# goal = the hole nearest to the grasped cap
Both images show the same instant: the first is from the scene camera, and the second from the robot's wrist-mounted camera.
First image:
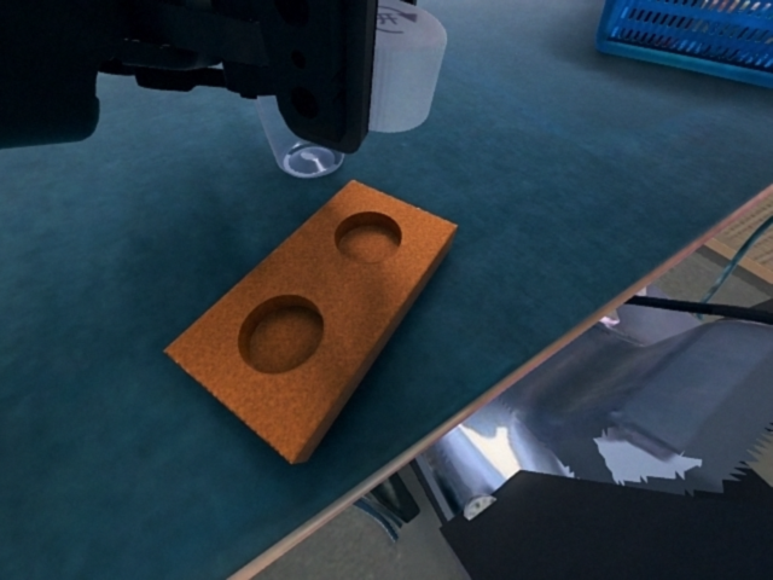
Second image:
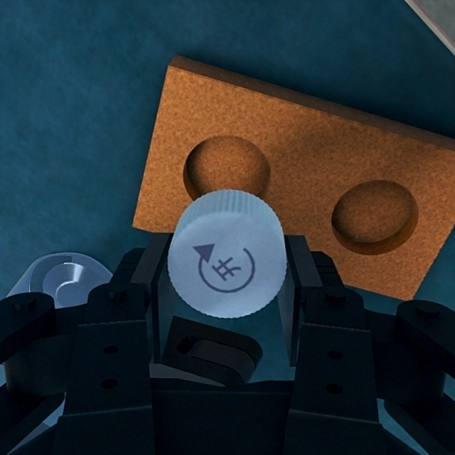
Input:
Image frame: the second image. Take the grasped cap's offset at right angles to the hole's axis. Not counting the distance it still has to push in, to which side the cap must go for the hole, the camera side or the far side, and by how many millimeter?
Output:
To the far side, 9.6 mm.
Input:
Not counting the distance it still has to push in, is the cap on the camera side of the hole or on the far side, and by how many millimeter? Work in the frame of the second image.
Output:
On the camera side, 9.6 mm.
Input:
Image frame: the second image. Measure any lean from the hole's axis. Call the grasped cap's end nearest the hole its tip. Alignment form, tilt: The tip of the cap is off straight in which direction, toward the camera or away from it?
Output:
The tip is off straight by 9° away from the camera.
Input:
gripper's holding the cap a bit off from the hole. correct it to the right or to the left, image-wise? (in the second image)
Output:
to the left
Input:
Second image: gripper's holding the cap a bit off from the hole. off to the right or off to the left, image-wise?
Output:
to the right
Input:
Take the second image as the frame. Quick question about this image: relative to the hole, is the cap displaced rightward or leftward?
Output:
It's displaced rightward.
